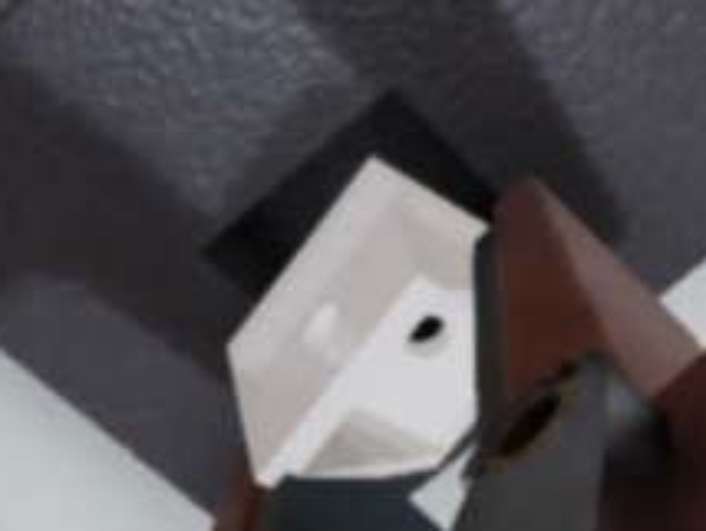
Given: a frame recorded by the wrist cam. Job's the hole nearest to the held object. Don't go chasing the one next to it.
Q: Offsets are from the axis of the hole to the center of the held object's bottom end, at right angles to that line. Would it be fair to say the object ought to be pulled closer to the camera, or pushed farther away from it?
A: pulled
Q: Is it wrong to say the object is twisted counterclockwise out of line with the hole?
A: No
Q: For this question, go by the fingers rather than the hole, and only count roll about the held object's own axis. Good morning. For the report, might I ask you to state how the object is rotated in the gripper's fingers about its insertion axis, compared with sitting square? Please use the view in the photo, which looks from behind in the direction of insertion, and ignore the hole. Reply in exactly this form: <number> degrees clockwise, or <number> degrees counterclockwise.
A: 9 degrees counterclockwise
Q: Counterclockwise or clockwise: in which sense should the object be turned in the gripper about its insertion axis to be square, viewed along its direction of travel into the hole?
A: Clockwise
